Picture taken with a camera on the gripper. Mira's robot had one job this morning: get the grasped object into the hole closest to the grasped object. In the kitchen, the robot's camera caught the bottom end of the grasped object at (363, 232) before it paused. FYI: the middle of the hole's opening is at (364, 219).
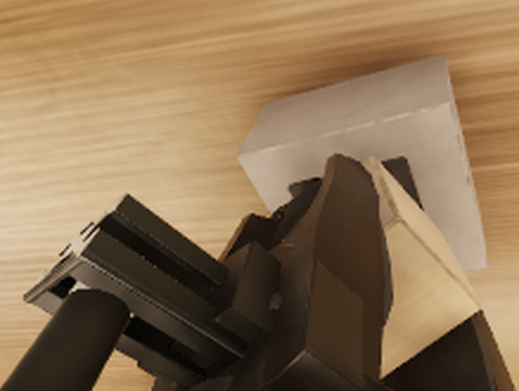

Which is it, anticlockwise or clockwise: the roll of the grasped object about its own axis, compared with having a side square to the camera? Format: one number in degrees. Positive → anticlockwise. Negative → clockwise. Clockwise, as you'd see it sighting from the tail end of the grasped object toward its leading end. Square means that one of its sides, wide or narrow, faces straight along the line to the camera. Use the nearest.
26
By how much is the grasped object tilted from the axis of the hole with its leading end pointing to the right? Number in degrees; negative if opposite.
-12
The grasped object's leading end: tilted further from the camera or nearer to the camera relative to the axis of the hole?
further
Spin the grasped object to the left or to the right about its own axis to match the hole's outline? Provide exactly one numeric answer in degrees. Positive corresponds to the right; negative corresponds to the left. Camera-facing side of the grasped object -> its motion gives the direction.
20
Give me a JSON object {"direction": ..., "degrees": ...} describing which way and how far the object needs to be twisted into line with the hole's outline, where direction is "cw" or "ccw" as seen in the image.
{"direction": "cw", "degrees": 20}
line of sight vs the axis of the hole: 41°
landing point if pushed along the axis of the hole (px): (365, 220)
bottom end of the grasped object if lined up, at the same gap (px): (362, 231)
